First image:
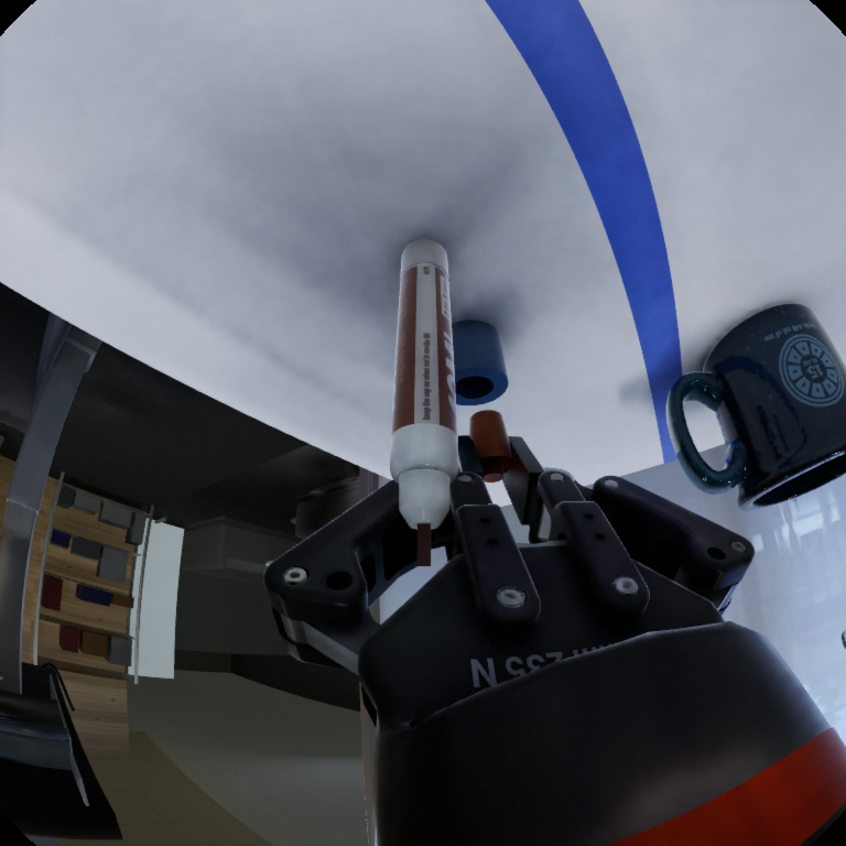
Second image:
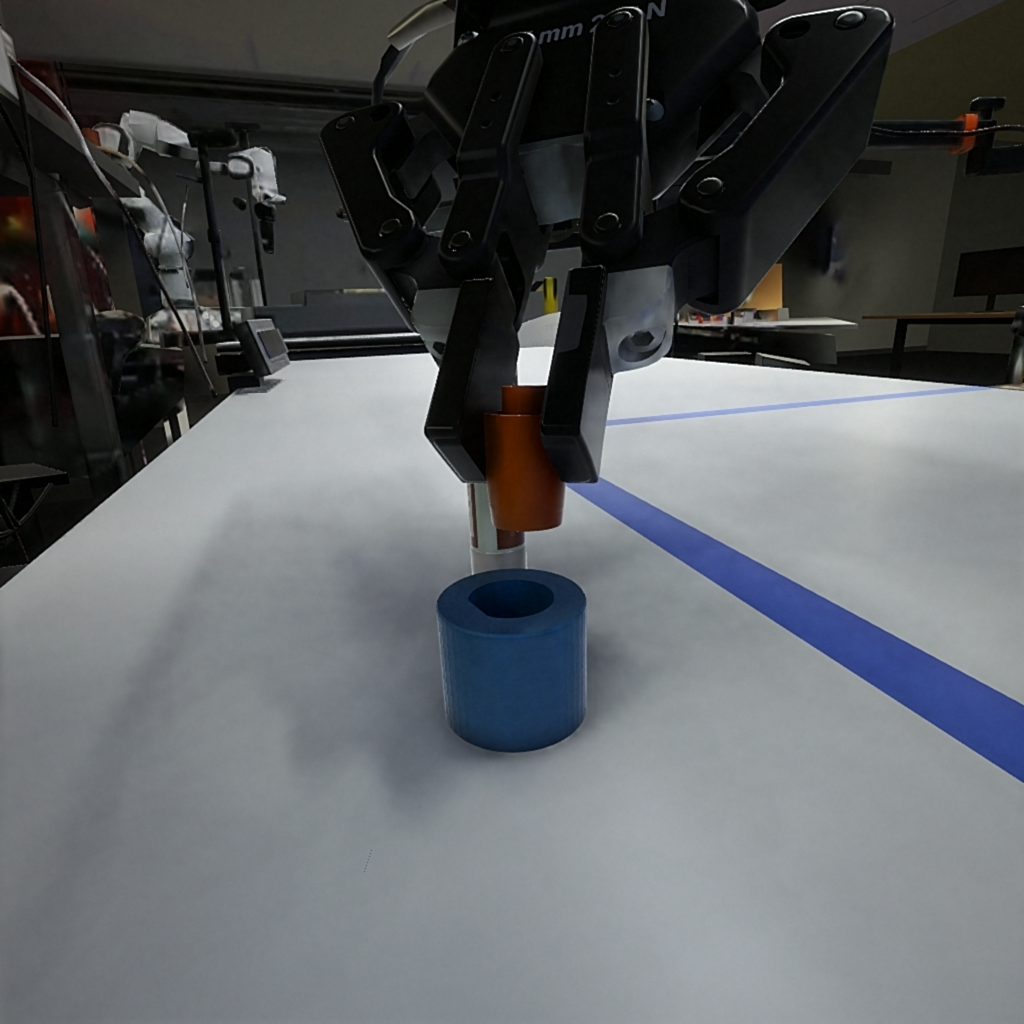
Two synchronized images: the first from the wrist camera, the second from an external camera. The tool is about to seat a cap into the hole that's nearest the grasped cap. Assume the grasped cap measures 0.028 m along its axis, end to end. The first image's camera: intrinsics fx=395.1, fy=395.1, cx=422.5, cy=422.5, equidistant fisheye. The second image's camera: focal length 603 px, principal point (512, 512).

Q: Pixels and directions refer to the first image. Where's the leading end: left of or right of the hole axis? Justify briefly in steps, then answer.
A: Leading end at (486, 419), hole at (473, 387)
Gap along the axis ≈ 17.2 mm
Pushed straight in, it lands at (482, 386)
Its miss has a component of 8.9 px right
Scale that way ≈ 2.17 px/mm
Offset = 8.9 / 2.17 = 4.1 mm
=> right

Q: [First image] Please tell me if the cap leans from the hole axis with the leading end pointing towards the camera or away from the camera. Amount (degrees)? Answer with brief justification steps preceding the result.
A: Leading end at (486, 419)
20 mm back along its center line: (490, 459)
If it were straight, that would be at (490, 461)
The difference has a component of 1.5 px towards the camera
At about 0.91 px/mm, that's 1.5 / 0.91 = 1.6 mm
Its tail end leans asin(1.6 / 20) = 5° that way, so its leading end points away from the camera
=> away, 5 deg
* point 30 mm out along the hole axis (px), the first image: (479, 447)
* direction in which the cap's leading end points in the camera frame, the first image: [-0.01, -0.84, 0.54]
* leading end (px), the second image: (527, 522)
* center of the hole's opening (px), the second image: (511, 597)
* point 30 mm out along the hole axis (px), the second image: (505, 464)
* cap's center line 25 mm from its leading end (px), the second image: (524, 402)
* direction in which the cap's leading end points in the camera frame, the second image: [0.03, 0.97, 0.23]
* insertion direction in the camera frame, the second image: [0.04, 0.95, 0.31]
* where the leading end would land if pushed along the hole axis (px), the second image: (529, 597)
